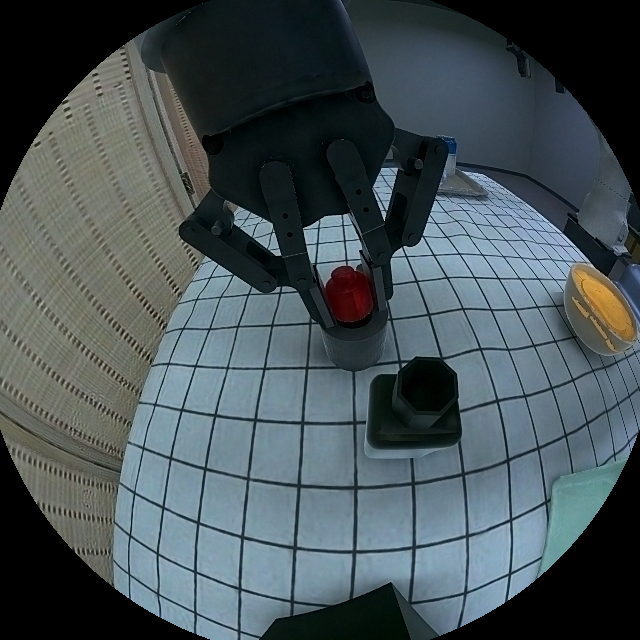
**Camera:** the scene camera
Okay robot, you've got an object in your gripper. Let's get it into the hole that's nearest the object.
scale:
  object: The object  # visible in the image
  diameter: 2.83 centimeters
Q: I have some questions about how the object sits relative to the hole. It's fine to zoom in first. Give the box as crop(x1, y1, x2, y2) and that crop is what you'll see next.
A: crop(300, 240, 410, 350)
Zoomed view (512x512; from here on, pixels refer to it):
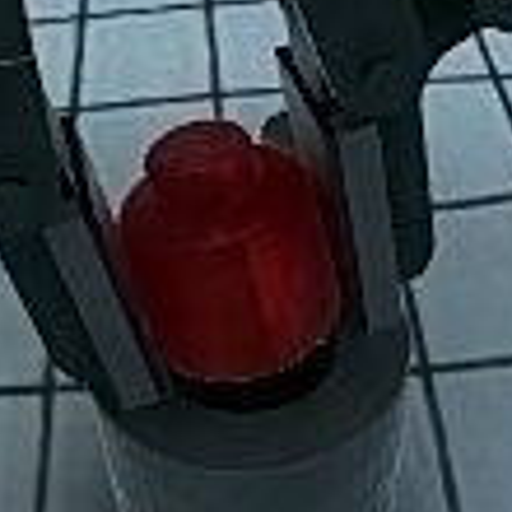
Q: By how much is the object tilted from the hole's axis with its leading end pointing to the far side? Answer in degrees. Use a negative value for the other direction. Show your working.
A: If it were straight, the object would be seen about 43° from end-on
It's seen about 52° from end-on
Its rear end leans 52 - 43 = 9° to the far side, so its leading end points to the near side
Answer: -9
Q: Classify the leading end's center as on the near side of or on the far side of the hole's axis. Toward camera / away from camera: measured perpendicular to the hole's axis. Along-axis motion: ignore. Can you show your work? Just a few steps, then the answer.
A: Leading end at [247, 317], hole at [246, 337]
Gap along the axis ≈ 7.6 mm
Pushed straight in, it lands at [249, 350]
Its miss has a component of 13.1 px to the near side
Scale that way ≈ 4.88 px/mm
Offset = 13.1 / 4.88 = 2.7 mm
Answer: Near side
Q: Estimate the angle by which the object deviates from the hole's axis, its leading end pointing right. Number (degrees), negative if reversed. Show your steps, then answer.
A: Leading end at [247, 317]
30 mm back along its center line: [194, 146]
If it were straight, that would be at [234, 158]
The difference has a component of 39.4 px left
At about 7.67 px/mm, that's 39.4 / 7.67 = 5.1 mm
Its rear end leans asin(5.1 / 30) = 10° that way, so its leading end points right
Answer: +10
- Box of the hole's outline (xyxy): [152, 270, 341, 412]
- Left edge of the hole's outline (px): [152, 344]
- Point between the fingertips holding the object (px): [239, 292]
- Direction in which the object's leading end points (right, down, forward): [0.31, 0.72, 0.62]
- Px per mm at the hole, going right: 6.4
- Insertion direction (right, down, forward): [0.15, 0.64, 0.75]
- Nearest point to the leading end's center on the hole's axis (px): [244, 304]
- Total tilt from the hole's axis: 13 degrees
